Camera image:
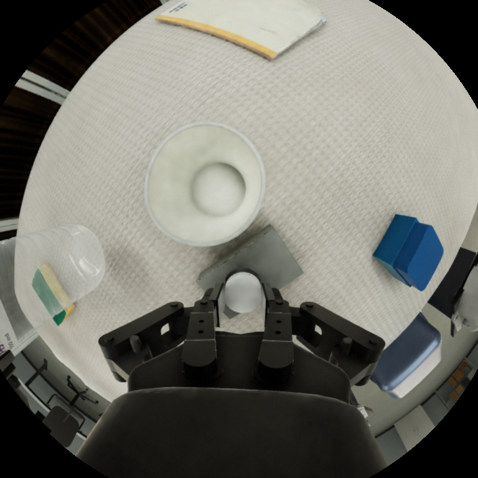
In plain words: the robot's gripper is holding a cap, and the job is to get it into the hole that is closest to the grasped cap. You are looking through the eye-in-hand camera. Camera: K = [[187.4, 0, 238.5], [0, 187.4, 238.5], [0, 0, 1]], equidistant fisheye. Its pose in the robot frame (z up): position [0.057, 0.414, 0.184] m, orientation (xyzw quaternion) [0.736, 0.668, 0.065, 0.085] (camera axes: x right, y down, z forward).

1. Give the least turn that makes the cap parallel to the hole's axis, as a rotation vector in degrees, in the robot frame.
[-1, 2, 0]

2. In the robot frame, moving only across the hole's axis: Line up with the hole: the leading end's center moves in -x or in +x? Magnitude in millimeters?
0.1 mm +x

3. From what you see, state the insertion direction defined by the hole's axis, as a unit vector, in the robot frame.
[0.00, 0.00, -1.00]

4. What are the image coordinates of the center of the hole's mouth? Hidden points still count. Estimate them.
[242, 285]

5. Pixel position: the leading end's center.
[243, 288]

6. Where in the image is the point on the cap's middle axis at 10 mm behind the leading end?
[242, 293]

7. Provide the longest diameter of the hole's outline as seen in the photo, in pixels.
37

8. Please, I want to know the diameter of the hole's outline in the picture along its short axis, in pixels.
33

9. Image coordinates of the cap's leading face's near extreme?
[243, 271]

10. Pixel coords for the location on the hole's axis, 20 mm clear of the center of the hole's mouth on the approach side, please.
[242, 295]

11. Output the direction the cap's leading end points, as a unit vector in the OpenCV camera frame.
[0.04, -0.19, 0.98]

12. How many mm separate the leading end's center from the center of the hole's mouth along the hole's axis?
7.0 mm

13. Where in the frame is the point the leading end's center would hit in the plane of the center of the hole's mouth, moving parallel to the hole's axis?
[243, 285]

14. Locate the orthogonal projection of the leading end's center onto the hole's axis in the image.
[242, 288]

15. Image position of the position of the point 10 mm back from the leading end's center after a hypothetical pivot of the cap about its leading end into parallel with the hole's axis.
[243, 293]
